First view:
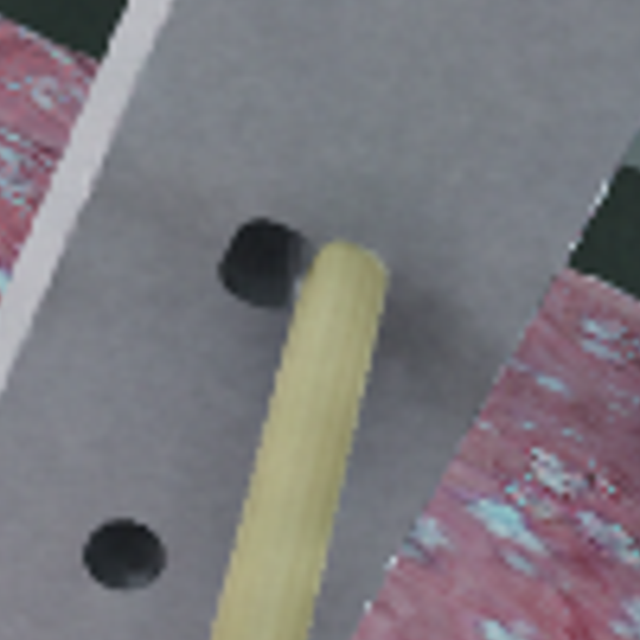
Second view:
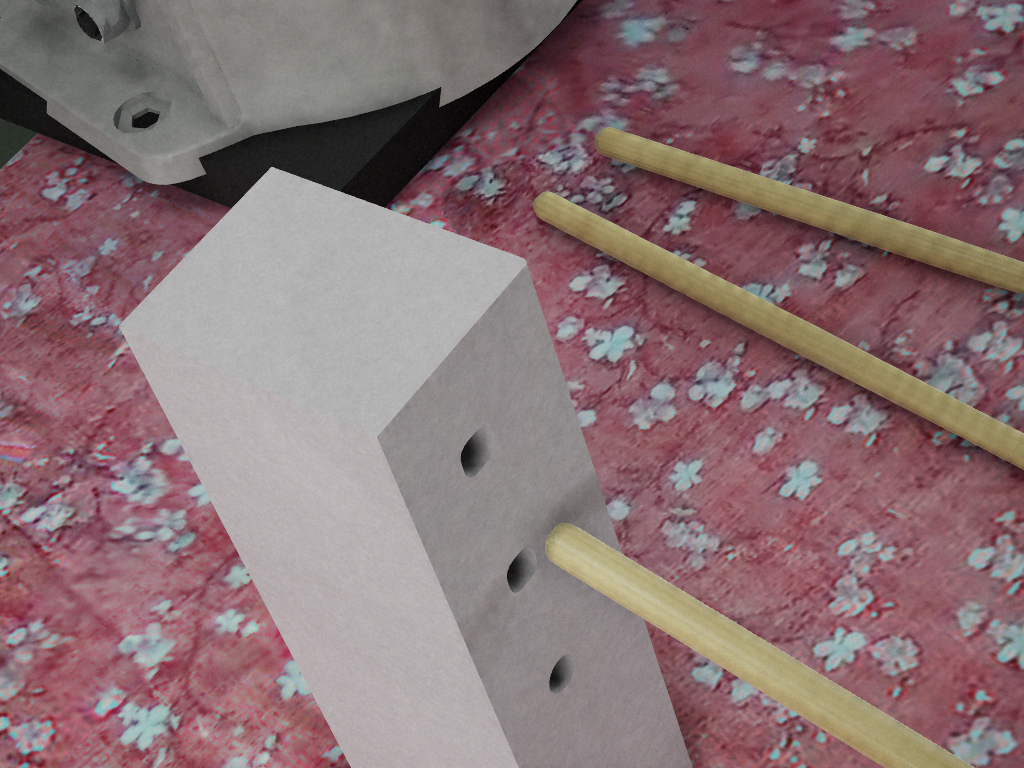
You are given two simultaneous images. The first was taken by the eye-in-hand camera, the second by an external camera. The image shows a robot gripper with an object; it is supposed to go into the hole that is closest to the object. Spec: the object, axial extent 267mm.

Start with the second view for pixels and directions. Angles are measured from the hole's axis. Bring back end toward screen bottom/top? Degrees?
Toward screen top, 7°
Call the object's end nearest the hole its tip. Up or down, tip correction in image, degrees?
Down 7°
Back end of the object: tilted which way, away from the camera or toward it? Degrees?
Away from the camera, 14°
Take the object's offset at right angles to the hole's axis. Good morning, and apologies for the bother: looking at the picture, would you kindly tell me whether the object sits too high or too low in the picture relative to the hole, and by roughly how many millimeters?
Too high, by 7.3 mm
